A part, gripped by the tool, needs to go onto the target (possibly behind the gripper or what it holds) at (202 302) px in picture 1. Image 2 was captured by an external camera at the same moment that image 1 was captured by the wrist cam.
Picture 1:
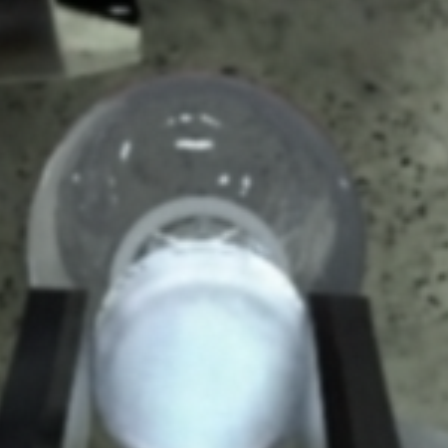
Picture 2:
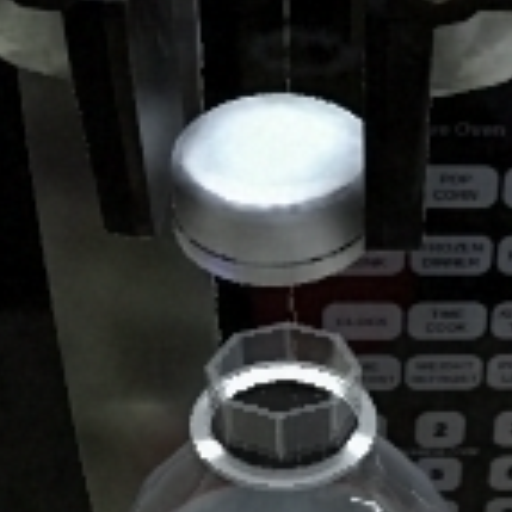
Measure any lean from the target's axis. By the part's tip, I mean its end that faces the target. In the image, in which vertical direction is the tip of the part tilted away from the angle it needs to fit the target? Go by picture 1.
Up
